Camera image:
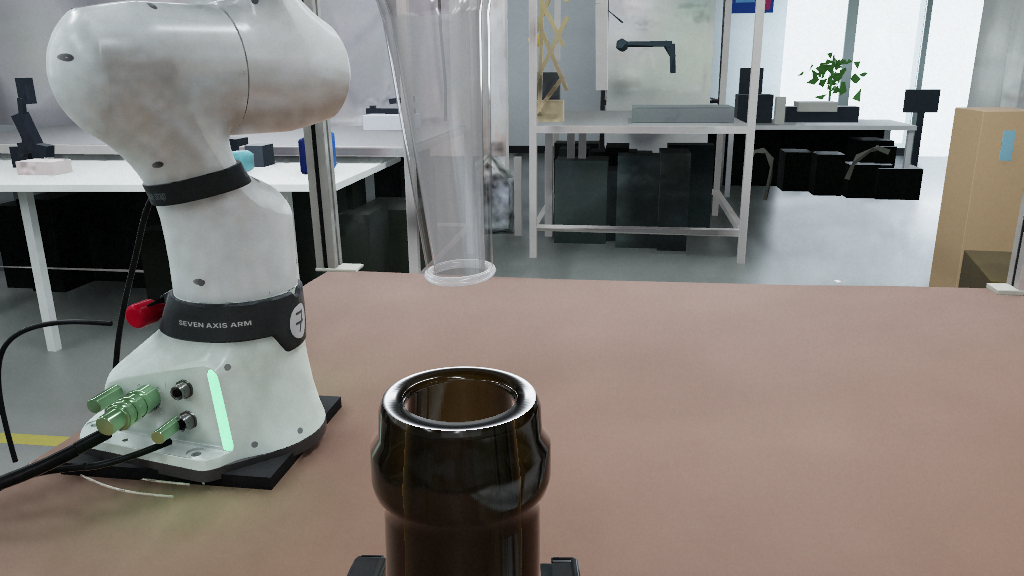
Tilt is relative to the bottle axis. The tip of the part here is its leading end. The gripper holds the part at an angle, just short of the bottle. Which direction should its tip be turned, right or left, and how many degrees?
Left, 4 degrees
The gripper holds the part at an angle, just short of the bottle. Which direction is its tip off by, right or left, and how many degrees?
Right, 4 degrees
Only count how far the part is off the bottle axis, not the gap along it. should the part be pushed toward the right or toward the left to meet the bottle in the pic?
toward the left
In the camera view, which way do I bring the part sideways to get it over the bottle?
To the left
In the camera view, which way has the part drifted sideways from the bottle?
To the right
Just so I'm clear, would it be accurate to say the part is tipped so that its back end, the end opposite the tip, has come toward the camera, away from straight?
Yes
